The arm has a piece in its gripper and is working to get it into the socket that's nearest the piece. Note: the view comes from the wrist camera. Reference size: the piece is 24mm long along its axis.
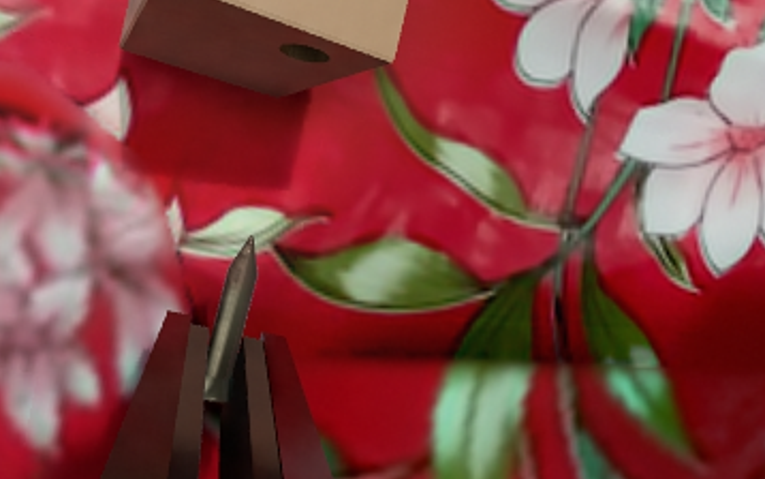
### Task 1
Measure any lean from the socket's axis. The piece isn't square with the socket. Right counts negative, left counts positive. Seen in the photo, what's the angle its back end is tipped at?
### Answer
2°
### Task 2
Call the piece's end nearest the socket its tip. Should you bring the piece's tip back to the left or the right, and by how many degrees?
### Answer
The left, 2°
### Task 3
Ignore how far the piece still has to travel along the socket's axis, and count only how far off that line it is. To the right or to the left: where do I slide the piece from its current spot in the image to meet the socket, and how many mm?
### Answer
To the right, 1.7 mm
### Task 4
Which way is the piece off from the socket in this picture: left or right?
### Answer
left
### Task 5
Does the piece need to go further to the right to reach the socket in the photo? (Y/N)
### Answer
Y
